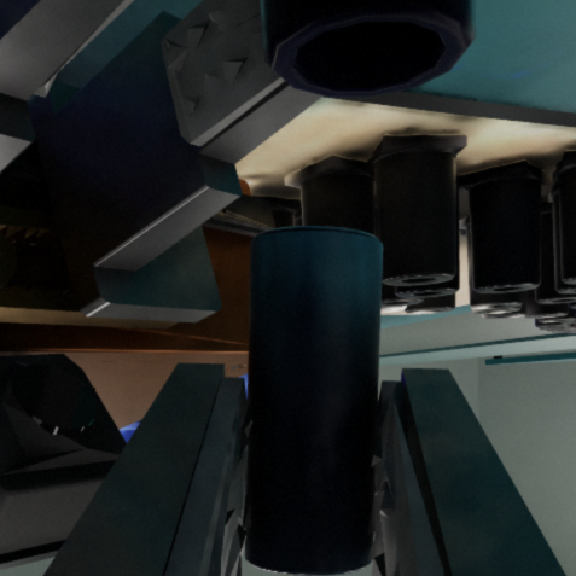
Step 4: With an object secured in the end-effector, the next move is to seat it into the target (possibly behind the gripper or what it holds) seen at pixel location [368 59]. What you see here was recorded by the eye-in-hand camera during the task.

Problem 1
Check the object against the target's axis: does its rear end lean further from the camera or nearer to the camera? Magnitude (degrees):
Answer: 1.4° nearer

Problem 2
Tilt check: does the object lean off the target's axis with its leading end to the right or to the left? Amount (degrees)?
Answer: 4.2° right

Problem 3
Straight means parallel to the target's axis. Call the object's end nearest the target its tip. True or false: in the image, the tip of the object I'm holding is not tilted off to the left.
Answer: True
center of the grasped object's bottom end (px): [316, 240]
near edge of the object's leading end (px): [313, 224]
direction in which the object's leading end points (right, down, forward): [0.03, -1.00, -0.09]
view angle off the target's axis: 67.6°

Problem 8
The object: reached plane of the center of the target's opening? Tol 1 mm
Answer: no
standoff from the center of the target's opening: 0.016 m
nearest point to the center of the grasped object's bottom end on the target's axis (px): [375, 236]
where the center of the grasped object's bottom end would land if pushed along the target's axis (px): [308, 63]
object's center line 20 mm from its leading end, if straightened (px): [326, 450]
